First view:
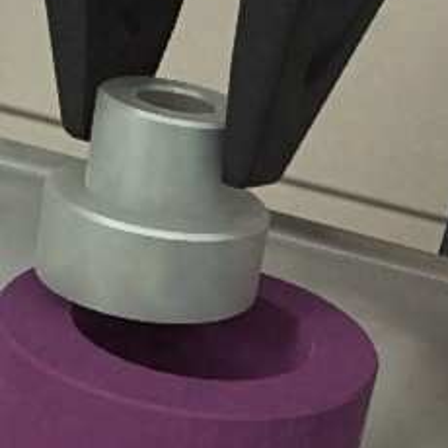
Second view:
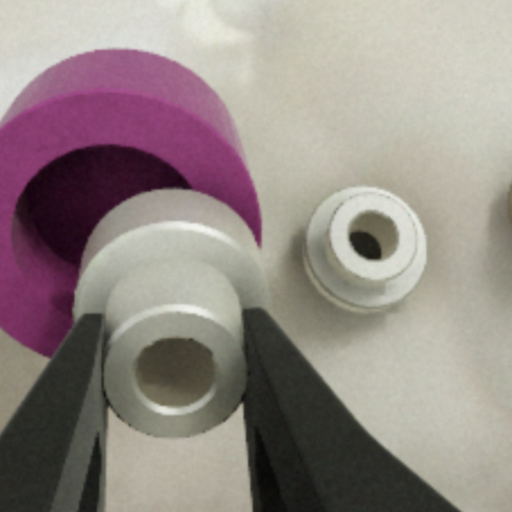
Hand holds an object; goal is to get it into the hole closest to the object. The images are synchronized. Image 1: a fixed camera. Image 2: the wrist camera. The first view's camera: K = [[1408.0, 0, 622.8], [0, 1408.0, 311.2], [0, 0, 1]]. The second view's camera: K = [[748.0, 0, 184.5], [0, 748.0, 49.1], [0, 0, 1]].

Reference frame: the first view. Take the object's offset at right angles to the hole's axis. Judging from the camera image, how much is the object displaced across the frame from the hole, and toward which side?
7.3 mm toward the left
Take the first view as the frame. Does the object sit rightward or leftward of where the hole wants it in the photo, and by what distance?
Leftward, 7.3 mm
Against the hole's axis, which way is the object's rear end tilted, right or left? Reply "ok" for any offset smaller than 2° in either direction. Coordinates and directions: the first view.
ok
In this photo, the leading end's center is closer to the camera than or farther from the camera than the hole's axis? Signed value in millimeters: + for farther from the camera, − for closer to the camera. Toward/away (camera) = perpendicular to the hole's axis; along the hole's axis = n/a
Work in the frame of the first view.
+8.9
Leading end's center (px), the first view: [148, 277]
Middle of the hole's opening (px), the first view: [196, 325]
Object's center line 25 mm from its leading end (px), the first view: [175, 106]
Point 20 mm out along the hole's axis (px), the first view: [221, 188]
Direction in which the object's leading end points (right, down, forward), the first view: [-0.26, 0.90, 0.34]
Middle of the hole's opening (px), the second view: [109, 237]
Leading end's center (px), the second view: [171, 272]
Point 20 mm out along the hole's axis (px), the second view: [98, 305]
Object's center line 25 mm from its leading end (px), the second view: [175, 371]
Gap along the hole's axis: 2.0 mm
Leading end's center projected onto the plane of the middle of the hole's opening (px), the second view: [171, 266]
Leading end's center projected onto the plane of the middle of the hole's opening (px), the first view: [145, 290]
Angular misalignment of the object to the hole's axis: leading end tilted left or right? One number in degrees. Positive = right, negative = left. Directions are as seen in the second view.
-0.6
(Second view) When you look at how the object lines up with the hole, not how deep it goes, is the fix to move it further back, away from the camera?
No
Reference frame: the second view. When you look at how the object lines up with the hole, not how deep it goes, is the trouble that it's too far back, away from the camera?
Yes
